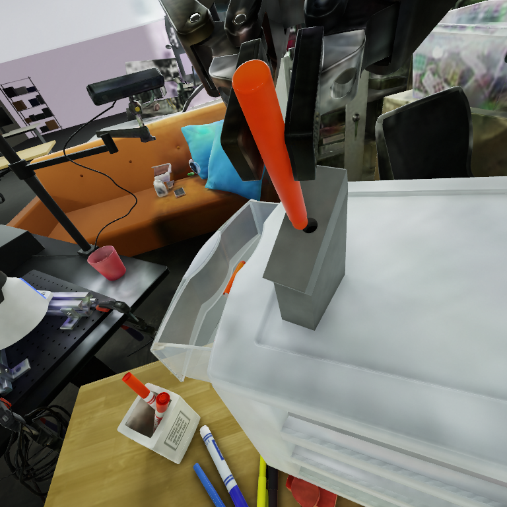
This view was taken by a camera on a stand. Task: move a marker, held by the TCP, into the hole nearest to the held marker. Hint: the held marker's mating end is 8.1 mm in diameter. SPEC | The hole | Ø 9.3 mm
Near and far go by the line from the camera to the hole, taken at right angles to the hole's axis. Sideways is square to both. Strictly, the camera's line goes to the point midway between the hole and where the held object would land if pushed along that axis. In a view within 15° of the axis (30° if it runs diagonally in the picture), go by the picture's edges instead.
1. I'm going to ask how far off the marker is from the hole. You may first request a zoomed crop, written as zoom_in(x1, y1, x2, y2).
zoom_in(250, 170, 350, 270)
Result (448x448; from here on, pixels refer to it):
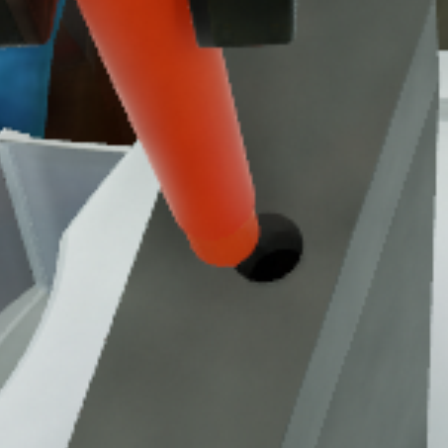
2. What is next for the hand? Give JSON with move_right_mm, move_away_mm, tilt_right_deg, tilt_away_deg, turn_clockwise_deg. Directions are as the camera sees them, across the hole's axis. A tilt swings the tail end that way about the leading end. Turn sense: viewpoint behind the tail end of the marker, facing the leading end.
{"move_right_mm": 4.2, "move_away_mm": -0.1, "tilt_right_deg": -4, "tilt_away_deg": 2, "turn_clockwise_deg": 0}
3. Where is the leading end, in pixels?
x=233, y=260
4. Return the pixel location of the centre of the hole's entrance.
x=265, y=247
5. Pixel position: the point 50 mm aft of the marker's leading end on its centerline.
x=167, y=68
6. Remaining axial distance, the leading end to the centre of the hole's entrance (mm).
1.2 mm
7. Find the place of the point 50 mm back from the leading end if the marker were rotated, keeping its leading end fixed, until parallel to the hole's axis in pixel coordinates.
x=123, y=77
